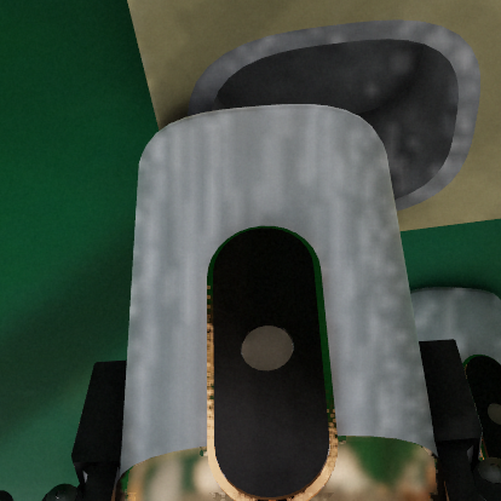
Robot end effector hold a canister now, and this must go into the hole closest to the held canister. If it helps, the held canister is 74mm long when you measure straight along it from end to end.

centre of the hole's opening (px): (335, 136)
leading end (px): (265, 185)
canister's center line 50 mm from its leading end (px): (278, 416)
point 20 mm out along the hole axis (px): (352, 213)
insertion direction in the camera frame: [-0.12, -0.78, 0.61]
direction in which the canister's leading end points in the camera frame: [-0.06, -0.79, 0.61]
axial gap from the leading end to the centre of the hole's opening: 6 mm
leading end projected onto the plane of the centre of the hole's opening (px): (262, 163)
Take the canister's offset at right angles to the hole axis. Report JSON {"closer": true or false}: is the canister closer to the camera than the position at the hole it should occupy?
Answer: {"closer": false}
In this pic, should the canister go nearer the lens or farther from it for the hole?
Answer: Nearer
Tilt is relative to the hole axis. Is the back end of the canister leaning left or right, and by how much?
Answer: Left, 4°
